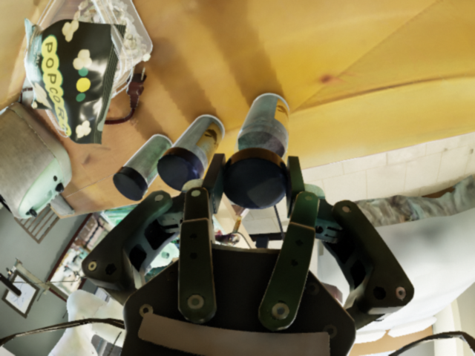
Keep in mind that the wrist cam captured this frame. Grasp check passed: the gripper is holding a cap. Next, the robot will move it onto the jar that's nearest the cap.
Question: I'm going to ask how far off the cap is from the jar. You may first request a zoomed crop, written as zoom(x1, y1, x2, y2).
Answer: zoom(170, 90, 300, 220)
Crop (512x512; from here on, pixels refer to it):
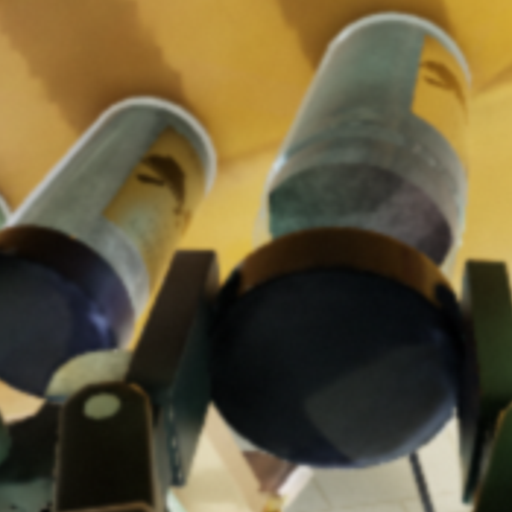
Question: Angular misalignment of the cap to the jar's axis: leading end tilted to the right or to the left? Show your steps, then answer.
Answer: Leading end at [337, 333]
10 mm back along its center line: [335, 370]
If it were straight, that would be at [328, 370]
The difference has a component of 6.8 px to the right
At about 5.96 px/mm, that's 6.8 / 5.96 = 1.1 mm
Its back end leans asin(1.1 / 10) = 6° that way, so its leading end points to the left
Answer: Left
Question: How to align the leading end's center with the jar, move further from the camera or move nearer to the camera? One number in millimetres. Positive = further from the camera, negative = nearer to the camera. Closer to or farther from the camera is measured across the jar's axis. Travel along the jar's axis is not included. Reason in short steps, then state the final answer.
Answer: Leading end at [337, 333], jar at [358, 230]
Gap along the axis ≈ 26.2 mm
Pushed straight on, it lands at [357, 252]
Its miss has a component of 21.6 px further from the camera
Scale that way ≈ 4.14 px/mm
Offset = 21.6 / 4.14 = 5.2 mm
Answer: -5.2
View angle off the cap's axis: 38°
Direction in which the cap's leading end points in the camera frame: [0.10, -0.63, 0.77]
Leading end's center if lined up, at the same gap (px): [338, 309]
